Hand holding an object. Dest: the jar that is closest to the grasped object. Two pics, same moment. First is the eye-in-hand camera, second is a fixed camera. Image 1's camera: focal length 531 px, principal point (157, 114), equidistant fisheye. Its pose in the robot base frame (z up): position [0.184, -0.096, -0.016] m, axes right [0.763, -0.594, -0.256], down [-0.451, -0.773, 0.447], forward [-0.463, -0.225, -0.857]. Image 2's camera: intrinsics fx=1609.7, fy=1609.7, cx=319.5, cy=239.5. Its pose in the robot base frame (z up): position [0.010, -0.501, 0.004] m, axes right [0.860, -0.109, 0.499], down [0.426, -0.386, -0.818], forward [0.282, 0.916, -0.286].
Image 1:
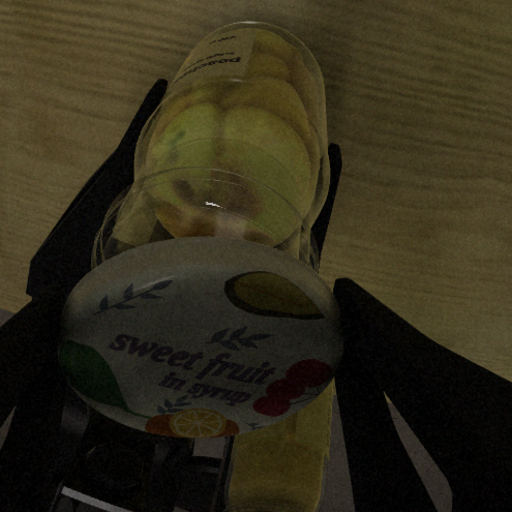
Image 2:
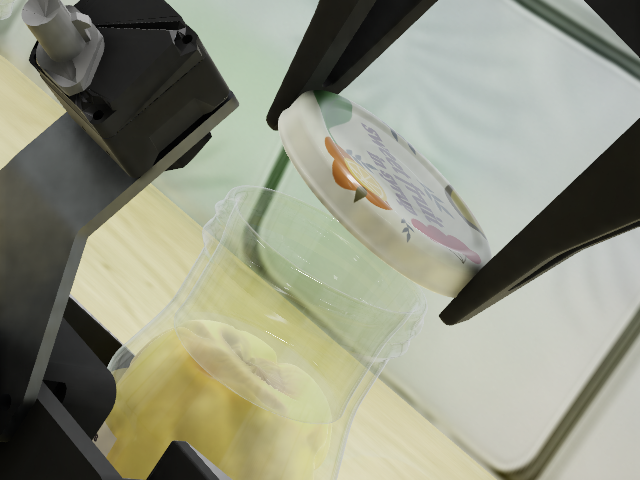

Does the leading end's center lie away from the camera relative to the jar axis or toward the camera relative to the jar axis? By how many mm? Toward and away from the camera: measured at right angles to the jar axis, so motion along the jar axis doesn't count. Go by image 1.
toward, 1.0 mm
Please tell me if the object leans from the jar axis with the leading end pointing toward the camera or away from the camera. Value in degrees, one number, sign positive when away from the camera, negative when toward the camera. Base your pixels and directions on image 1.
3
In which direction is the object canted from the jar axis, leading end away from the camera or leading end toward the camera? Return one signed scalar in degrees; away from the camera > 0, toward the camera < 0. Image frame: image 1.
3
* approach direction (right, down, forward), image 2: [-0.50, 0.82, 0.29]
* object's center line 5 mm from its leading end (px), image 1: (200, 359)
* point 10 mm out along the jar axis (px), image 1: (189, 322)
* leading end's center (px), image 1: (200, 341)
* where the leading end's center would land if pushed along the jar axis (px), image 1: (213, 292)
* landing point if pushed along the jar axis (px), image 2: (342, 256)
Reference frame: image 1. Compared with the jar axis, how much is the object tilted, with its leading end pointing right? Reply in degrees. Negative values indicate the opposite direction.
-12
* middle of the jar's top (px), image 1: (198, 291)
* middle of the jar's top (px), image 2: (330, 247)
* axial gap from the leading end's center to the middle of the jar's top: 15.0 mm
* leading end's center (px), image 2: (375, 203)
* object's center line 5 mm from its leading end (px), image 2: (390, 188)
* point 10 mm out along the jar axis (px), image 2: (352, 212)
